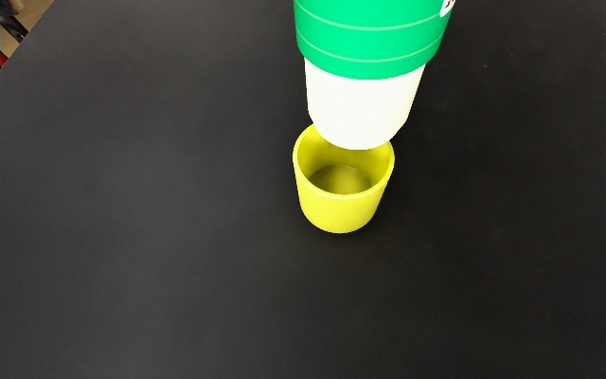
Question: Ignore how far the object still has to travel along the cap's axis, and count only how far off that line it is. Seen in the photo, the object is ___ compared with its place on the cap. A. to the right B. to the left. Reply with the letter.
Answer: A
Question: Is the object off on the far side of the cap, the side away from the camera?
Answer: Yes
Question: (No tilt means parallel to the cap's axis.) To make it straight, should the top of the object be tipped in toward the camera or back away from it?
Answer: It should be tipped 2.1 degrees in toward the camera.
